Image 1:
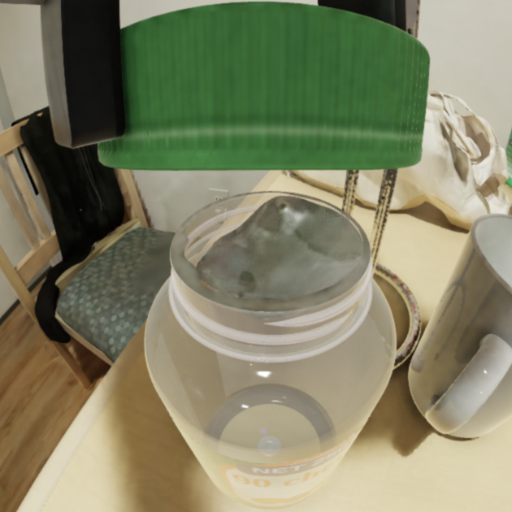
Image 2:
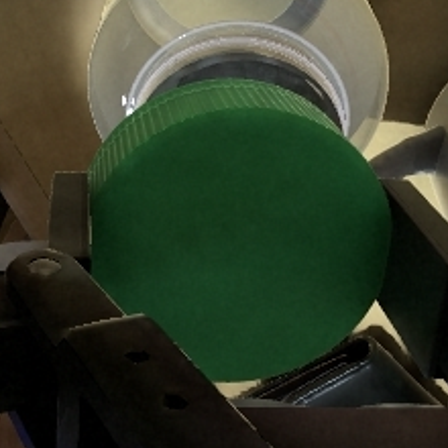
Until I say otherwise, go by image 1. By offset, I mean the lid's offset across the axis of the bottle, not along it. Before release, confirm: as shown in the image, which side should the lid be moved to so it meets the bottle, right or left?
Right

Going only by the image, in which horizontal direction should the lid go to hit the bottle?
Rightward

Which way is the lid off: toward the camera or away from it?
Toward the camera, 3.8 mm.

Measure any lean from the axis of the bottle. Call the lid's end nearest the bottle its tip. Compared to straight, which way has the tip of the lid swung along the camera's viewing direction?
Toward the camera

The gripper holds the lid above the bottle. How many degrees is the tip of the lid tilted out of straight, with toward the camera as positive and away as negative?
+12°
